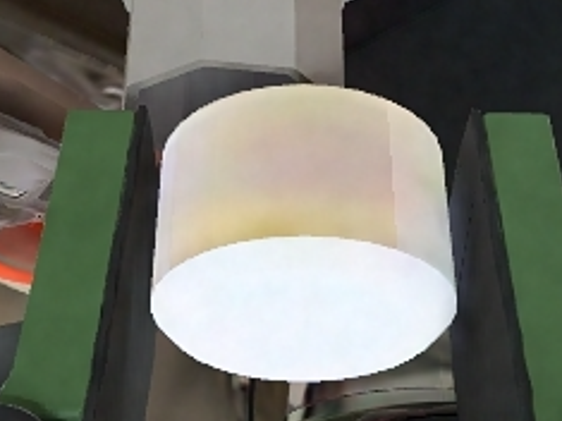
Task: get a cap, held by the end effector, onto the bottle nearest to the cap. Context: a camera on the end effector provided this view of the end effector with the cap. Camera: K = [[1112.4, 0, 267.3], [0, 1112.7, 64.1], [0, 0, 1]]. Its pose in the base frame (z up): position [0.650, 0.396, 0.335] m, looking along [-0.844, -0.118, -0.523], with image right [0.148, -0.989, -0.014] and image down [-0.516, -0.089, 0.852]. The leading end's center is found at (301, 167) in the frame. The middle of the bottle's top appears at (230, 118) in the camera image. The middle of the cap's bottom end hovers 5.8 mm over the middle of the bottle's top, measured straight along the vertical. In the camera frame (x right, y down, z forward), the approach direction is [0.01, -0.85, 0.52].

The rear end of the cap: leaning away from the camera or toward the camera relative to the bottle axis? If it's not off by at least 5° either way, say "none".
Toward

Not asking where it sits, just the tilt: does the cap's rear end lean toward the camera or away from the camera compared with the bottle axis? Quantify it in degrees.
6° toward

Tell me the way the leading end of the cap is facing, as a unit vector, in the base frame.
[-0.11, -0.01, -0.99]

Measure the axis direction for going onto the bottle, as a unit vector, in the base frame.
[0.00, 0.00, -1.00]

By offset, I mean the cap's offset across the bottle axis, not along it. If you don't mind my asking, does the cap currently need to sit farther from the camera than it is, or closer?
closer

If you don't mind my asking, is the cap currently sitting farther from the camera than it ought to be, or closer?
farther

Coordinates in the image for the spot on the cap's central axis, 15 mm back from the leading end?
(302, 282)

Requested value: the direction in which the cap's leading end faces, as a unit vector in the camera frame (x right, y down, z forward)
[0.01, -0.79, 0.61]

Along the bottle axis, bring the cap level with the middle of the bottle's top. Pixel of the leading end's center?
(301, 124)

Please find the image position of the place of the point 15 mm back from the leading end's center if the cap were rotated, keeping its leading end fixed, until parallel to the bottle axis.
(301, 288)
